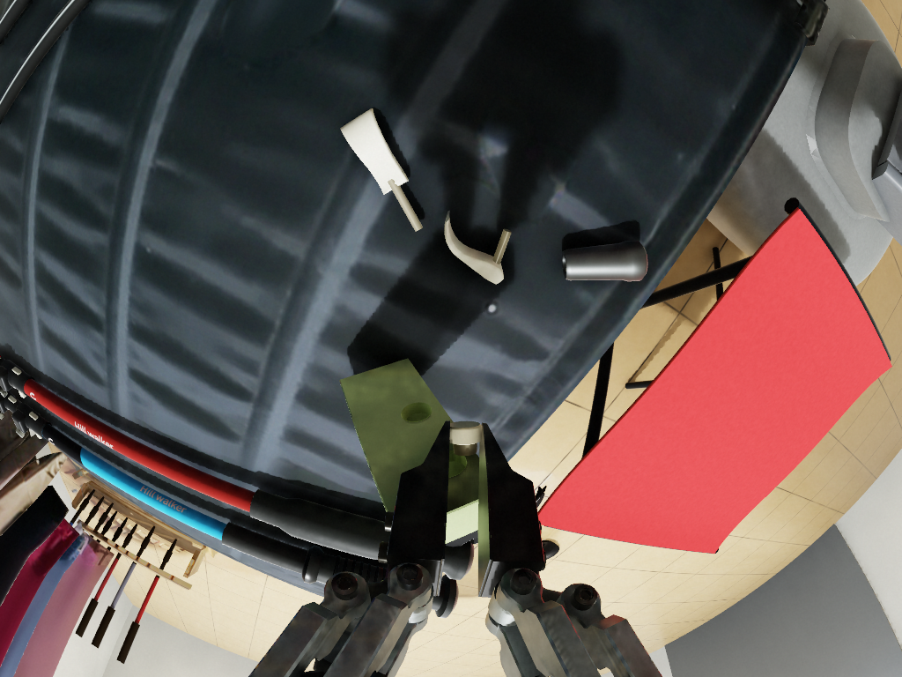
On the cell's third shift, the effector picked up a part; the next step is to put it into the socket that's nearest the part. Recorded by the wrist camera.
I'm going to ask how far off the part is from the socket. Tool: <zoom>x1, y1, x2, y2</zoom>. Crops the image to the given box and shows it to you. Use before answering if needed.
<zoom>400, 360, 540, 500</zoom>
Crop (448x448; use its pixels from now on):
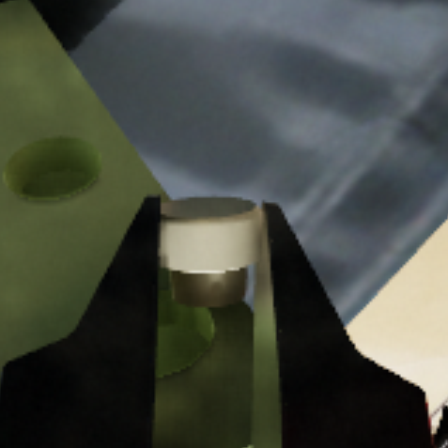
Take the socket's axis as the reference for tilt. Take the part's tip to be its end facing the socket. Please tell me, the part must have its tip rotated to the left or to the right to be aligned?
To the right.
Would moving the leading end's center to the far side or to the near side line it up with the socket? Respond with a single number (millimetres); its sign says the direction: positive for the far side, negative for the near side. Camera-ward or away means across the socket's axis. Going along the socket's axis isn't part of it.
+1.2
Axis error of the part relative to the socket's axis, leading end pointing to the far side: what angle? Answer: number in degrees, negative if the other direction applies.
-28
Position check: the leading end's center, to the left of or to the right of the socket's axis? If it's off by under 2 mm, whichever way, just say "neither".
Right
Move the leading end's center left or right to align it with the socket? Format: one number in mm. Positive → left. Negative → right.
+6.5
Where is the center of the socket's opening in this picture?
[154, 332]
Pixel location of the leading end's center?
[209, 296]
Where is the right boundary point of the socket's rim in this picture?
[214, 323]
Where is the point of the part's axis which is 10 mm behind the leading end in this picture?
[206, 207]
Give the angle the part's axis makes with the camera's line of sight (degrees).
73
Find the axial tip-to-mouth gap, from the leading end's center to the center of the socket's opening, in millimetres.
5.6
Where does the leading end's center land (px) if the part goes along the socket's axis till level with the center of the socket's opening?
[213, 331]
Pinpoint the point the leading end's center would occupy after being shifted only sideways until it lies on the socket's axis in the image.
[148, 297]
